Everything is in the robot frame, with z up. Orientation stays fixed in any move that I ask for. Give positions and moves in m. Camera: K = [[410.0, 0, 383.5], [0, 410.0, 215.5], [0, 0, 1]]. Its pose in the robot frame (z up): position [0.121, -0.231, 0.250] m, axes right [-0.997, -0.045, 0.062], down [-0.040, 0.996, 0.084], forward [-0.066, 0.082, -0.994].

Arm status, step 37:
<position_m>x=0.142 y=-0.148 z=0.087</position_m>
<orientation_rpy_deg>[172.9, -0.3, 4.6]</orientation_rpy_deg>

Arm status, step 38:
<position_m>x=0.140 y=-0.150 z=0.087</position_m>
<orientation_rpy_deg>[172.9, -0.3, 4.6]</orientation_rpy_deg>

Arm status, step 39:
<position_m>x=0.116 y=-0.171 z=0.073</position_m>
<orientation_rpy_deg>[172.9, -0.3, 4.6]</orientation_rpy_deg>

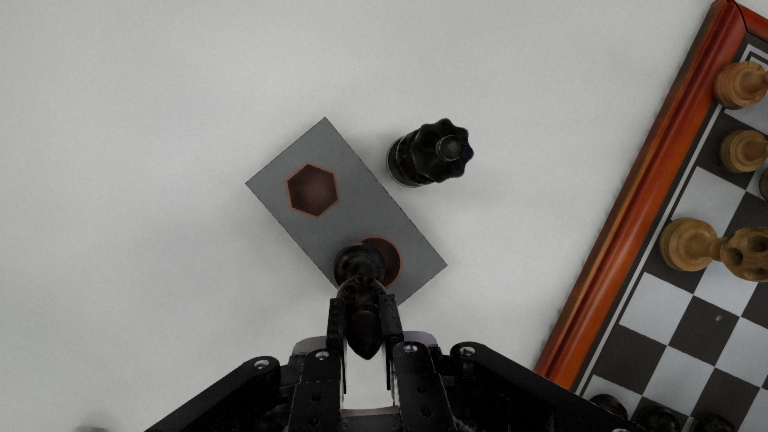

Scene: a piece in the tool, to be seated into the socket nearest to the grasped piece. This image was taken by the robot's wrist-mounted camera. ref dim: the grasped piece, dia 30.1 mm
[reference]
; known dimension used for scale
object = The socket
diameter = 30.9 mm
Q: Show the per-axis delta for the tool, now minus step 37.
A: x=-0.026 y=-0.023 z=-0.014
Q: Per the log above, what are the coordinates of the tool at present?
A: x=0.116 y=-0.171 z=0.073
